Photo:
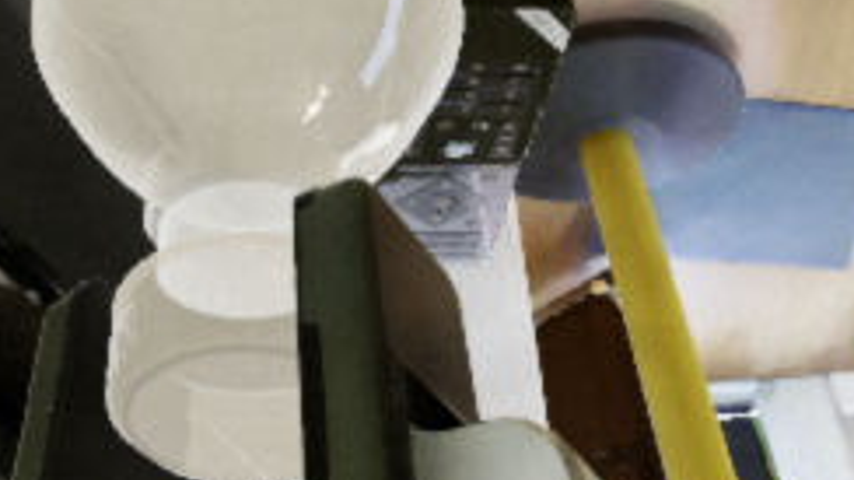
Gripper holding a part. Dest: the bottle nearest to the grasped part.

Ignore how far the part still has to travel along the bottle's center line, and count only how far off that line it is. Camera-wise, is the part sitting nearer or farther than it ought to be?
nearer
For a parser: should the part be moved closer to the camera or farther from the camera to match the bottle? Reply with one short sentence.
It should be moved farther from the camera.
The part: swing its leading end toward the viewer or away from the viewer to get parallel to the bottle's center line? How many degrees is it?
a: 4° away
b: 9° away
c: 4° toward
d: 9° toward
d
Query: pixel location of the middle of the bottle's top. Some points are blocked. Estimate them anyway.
[246, 276]
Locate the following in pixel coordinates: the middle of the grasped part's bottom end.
[249, 320]
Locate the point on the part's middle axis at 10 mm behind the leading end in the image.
[247, 407]
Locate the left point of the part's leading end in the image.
[113, 318]
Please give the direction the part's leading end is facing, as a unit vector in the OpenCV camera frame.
[0.04, -0.66, 0.75]
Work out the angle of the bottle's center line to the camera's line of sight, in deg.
61°
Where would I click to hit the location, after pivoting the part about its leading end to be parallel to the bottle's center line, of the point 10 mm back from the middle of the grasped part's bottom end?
[250, 415]
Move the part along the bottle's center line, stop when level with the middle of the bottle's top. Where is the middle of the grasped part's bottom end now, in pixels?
[247, 212]
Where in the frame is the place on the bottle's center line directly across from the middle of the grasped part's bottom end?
[247, 379]
